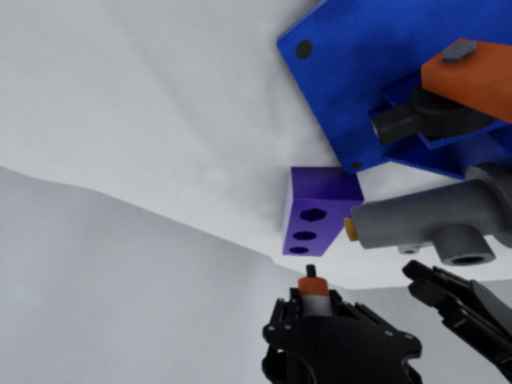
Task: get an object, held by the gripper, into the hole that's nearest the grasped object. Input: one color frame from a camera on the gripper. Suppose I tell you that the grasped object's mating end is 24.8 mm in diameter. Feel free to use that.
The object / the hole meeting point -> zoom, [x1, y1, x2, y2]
[260, 210, 380, 330]
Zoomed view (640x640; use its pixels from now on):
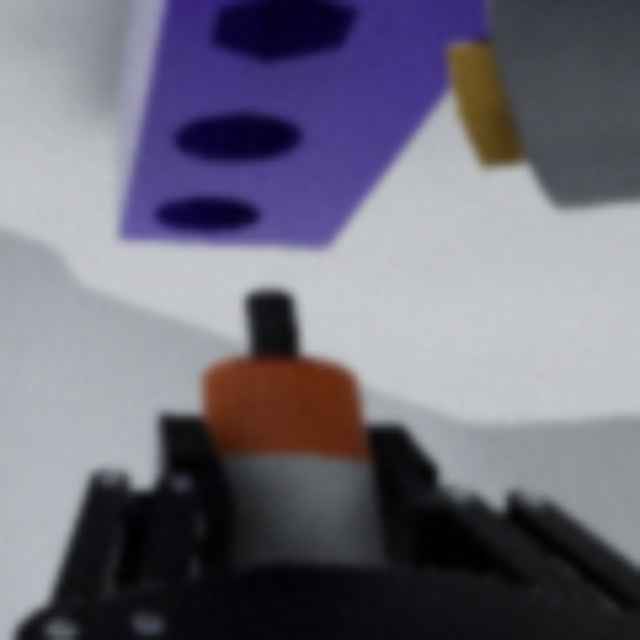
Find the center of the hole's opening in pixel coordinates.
(237, 139)
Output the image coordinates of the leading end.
(269, 294)
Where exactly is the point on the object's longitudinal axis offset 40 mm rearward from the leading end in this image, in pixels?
(296, 549)
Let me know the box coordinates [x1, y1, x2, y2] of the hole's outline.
[173, 113, 302, 162]
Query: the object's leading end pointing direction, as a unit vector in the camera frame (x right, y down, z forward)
[0.05, -0.81, 0.58]
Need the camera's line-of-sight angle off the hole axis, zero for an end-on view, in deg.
68°
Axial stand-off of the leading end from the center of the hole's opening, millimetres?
32 mm
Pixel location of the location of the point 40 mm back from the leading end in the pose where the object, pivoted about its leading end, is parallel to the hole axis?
(295, 549)
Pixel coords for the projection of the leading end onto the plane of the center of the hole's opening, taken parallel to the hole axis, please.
(252, 131)
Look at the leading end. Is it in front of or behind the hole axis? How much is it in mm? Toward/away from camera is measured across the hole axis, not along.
Unclear from this view: probably between 12 mm in front and 0 mm. A closer look or another angle would help.
